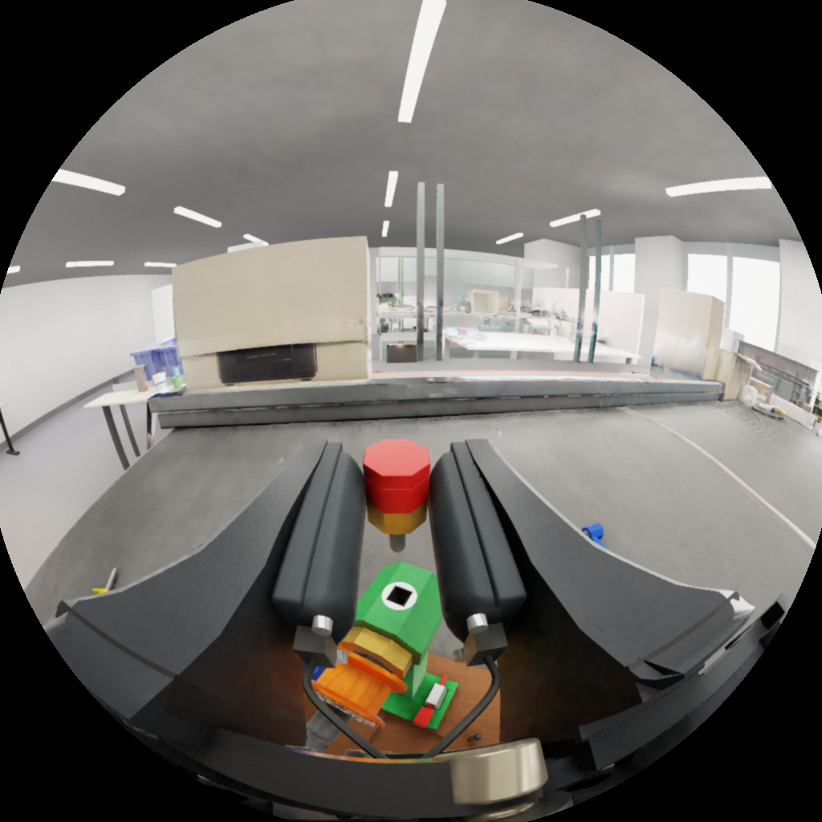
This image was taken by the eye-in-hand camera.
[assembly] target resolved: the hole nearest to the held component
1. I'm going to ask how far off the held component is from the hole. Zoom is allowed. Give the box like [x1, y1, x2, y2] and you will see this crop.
[310, 460, 490, 640]
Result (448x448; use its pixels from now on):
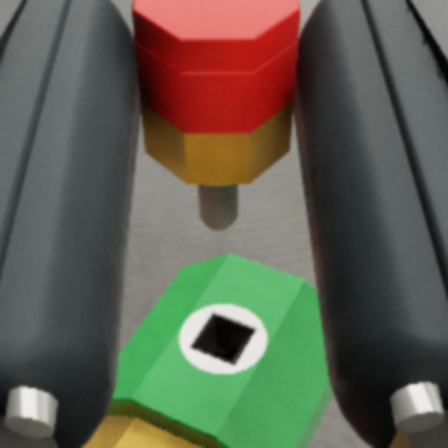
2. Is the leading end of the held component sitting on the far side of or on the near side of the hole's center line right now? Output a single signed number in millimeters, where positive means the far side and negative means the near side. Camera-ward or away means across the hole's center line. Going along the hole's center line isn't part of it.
2.9
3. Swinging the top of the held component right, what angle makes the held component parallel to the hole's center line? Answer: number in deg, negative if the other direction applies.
-0.7
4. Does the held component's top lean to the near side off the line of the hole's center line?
Yes
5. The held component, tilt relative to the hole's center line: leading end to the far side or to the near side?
Far side
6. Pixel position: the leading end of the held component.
(218, 221)
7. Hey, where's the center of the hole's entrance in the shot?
(223, 338)
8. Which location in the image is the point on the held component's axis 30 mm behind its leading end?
(216, 44)
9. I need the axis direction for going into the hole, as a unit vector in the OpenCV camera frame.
[0.00, 0.93, 0.38]
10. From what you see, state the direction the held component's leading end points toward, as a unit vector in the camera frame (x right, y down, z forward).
[-0.02, 0.90, 0.43]
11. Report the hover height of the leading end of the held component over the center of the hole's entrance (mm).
24.6 mm
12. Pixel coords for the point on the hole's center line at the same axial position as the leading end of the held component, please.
(219, 238)
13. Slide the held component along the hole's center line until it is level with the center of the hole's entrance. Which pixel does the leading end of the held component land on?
(222, 322)
